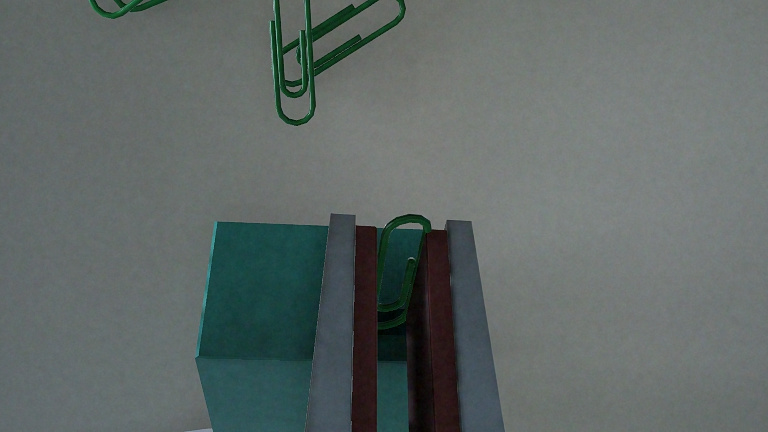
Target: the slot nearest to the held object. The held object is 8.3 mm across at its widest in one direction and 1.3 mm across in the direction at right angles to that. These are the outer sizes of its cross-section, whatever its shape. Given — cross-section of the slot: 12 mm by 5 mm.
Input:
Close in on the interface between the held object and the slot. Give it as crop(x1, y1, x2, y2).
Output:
crop(310, 210, 520, 420)
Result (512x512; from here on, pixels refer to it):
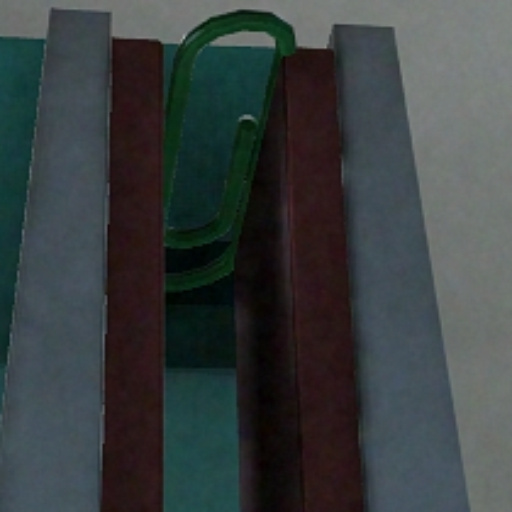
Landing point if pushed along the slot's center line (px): [179, 294]
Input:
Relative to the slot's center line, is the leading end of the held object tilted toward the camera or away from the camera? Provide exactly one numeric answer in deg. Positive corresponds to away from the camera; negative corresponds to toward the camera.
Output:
-1
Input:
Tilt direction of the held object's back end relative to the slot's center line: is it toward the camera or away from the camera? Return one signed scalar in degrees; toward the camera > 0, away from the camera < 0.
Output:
-1
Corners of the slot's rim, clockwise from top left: [90, 236], [263, 242], [266, 307], [89, 301]
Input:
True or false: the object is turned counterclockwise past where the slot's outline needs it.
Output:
True
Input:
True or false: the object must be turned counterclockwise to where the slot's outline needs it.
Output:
False
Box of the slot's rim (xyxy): [89, 236, 266, 307]
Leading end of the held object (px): [180, 286]
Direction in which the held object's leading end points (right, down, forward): [-0.10, 0.61, 0.79]
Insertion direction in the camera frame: [-0.08, 0.59, 0.80]
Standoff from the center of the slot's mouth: 1.1 mm
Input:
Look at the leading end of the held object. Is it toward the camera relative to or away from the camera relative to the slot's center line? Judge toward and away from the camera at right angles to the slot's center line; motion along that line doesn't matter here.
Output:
Toward
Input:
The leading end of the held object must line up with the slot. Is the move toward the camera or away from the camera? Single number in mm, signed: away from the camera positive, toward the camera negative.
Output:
1.7
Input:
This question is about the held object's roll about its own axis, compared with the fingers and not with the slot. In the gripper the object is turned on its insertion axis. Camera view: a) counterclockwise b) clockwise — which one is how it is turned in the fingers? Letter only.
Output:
a
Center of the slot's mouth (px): [177, 271]
